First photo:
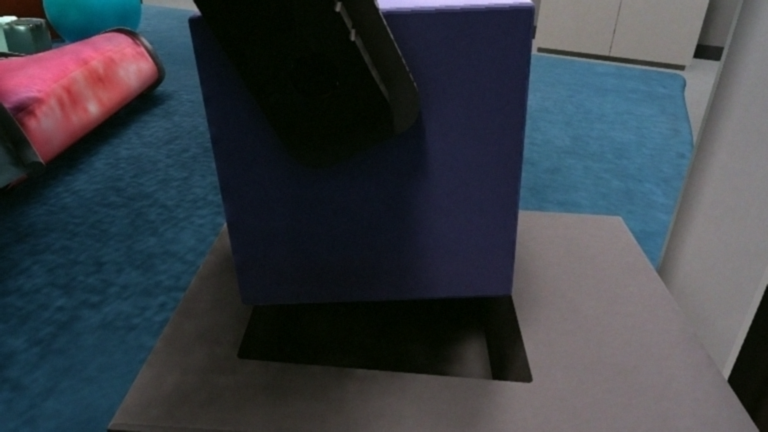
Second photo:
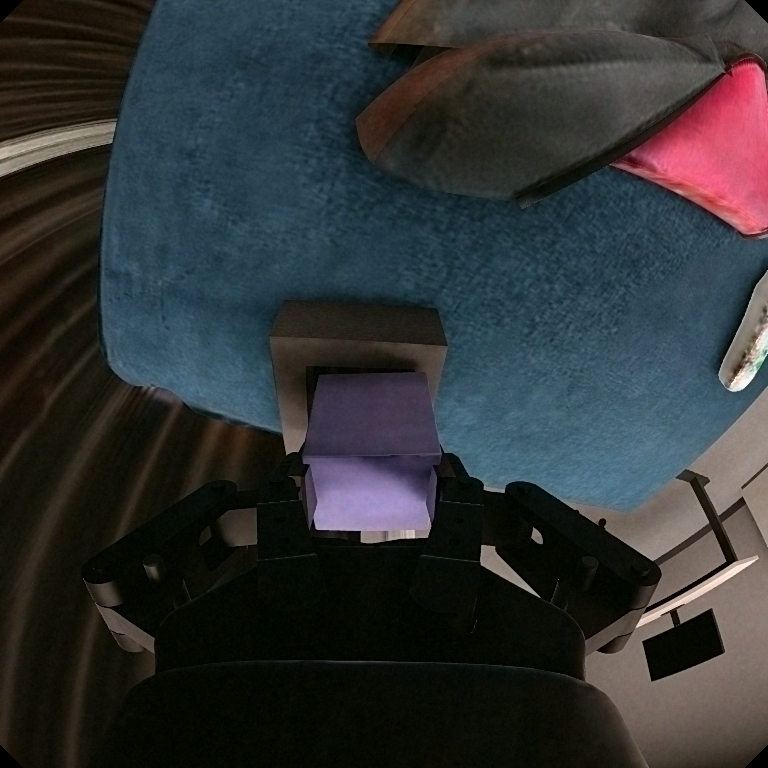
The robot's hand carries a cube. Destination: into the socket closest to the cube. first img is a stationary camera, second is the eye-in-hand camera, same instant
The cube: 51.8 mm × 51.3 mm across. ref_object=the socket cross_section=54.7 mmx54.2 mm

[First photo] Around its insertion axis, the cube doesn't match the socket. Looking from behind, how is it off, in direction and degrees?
Counter-clockwise by 4°
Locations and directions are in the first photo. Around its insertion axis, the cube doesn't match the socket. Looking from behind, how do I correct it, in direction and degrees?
Clockwise by 4°
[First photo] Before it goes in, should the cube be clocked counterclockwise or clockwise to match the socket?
clockwise
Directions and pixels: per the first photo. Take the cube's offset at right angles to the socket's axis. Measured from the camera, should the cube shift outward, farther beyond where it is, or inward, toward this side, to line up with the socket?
Inward
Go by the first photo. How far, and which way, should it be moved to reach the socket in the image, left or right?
4 mm right
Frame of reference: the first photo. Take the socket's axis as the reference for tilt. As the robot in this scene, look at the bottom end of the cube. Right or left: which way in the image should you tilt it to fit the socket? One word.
left
